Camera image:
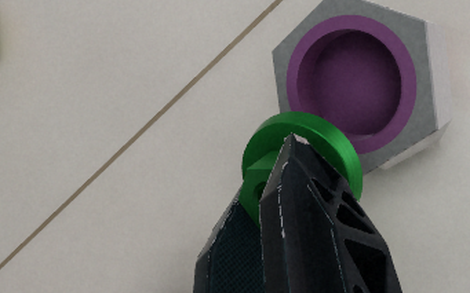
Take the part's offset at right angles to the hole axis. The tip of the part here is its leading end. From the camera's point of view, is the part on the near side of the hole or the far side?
The far side.
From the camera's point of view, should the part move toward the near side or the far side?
Toward the near side.
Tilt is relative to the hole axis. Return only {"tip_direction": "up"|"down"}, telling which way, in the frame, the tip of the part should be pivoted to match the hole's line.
{"tip_direction": "down"}
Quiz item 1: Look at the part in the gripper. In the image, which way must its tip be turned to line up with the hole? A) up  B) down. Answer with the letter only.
B
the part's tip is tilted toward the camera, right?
no
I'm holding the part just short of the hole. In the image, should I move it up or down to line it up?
up
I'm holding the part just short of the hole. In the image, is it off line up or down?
down
